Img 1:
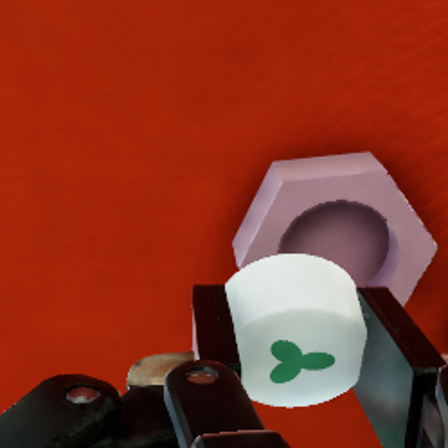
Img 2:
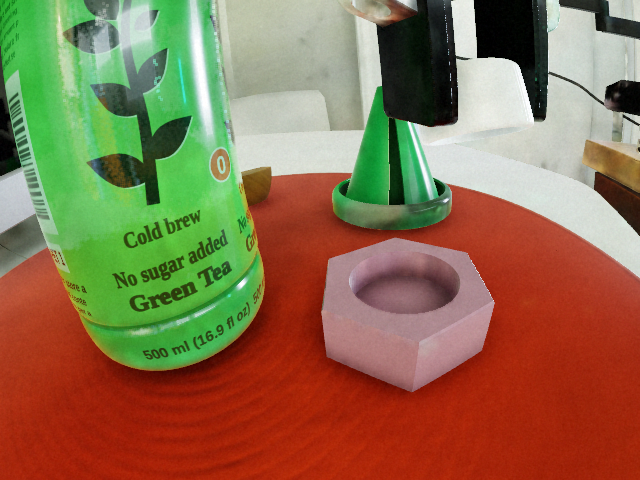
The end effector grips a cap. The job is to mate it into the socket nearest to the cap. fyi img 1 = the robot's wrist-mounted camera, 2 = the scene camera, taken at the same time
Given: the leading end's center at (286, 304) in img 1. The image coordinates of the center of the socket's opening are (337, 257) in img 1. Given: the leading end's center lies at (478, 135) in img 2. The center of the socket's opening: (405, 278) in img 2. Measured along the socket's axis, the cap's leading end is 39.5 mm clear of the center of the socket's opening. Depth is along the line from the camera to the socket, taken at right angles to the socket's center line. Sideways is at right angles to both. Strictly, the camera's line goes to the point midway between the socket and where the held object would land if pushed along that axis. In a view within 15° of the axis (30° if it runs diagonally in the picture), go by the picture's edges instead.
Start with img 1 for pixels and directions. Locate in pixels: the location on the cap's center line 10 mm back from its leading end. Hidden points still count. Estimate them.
(292, 338)

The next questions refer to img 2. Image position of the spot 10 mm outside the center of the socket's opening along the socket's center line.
(406, 247)

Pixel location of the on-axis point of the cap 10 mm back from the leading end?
(470, 98)

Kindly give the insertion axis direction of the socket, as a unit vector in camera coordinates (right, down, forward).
[0.09, 0.89, 0.44]

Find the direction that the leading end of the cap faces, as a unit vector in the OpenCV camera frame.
[0.21, 0.97, 0.14]

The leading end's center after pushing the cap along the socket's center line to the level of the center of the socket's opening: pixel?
(466, 268)

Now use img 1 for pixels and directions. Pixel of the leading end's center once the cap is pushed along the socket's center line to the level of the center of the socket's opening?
(265, 240)

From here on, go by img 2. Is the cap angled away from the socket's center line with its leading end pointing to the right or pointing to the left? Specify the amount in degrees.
right, 13°

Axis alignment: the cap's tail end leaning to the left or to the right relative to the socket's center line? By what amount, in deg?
left, 13°

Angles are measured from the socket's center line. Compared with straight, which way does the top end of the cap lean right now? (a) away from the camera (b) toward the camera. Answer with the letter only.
a

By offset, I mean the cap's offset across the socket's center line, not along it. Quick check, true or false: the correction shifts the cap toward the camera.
True

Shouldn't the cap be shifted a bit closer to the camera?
Yes

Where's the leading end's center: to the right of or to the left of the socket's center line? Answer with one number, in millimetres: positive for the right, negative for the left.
18

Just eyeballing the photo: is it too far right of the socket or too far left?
It's too far right.

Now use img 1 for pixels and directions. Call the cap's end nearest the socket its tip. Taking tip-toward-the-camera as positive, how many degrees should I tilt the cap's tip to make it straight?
-18 degrees

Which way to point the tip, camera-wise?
Away from the camera.

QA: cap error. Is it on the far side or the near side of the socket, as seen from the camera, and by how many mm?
Near side, 13 mm

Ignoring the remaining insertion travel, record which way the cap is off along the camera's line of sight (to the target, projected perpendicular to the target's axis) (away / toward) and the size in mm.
Toward, 13 mm

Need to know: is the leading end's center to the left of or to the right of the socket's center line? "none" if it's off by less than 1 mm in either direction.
left

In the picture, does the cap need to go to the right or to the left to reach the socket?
It needs to go to the right.
